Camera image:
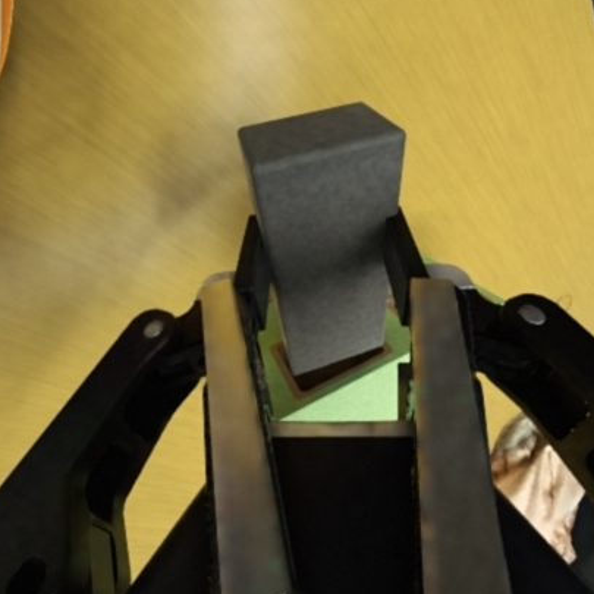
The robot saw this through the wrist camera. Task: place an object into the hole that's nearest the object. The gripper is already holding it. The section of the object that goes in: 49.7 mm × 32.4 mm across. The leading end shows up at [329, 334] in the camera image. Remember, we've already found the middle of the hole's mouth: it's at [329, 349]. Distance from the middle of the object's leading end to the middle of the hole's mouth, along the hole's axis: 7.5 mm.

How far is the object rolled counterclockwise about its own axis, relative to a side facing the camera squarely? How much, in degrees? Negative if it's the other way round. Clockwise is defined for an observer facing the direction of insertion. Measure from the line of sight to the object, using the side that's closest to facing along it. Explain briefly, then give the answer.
Across its leading end, its midline runs from [286, 348] to [370, 321]
Square to the camera, that would run from [284, 336] to [374, 332]
So it's rolled about 16° counterclockwise
Answer: +16
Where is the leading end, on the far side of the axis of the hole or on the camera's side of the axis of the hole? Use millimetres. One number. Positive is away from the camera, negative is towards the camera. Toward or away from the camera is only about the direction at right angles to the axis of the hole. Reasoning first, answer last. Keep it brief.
Leading end at [329, 334], hole at [329, 349]
Gap along the axis ≈ 7.5 mm
Pushed straight in, it lands at [330, 345]
Its miss has a component of 3.9 px away from the camera
Scale that way ≈ 1.42 px/mm
Offset = 3.9 / 1.42 = 2.7 mm
Answer: +2.7
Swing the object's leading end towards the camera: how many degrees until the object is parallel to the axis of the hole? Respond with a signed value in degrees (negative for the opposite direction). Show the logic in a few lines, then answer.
If it were straight, the object would be seen about 46° from end-on
It's seen about 31° from end-on
Its back end leans 46 - 31 = 15° towards the camera, so its leading end points away from the camera
Answer: +15
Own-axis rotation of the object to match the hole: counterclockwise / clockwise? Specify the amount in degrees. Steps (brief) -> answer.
Across its leading end, its midline runs from [286, 348] to [370, 321]
Matched to the hole, that would run from [289, 356] to [366, 314]
So it's rolled about 11° clockwise
Answer: counterclockwise, 11 deg
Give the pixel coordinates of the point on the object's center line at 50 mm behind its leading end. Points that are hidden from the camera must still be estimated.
[324, 272]
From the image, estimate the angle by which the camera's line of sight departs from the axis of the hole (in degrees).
44 deg
